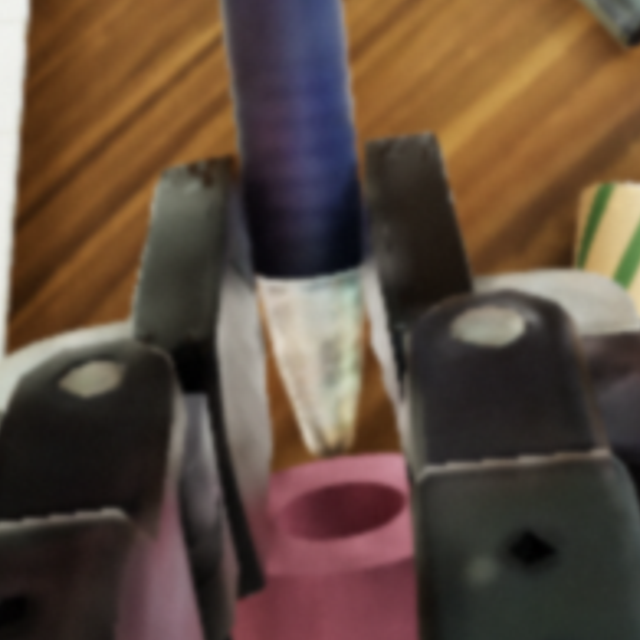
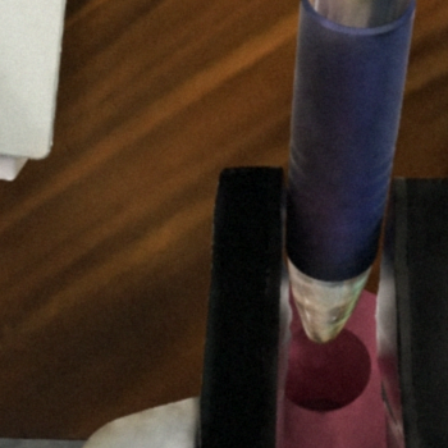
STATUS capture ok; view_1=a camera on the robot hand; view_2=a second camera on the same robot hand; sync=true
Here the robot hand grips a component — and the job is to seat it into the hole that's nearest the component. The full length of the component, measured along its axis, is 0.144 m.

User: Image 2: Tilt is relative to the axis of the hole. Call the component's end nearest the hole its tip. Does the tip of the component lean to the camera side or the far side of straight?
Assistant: It leans to the far side, by 5°.

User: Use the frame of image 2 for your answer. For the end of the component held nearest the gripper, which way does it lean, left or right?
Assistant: right

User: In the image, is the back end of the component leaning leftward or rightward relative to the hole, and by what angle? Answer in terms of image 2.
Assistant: Rightward, 2°

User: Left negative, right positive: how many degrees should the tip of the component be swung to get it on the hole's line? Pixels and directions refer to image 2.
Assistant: 2°

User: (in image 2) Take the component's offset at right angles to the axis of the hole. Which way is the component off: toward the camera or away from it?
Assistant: Away from the camera, 2 mm.

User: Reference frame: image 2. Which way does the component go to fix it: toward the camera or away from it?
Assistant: Toward the camera, 2 mm.

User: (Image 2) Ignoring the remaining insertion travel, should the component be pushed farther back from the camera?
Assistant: No.
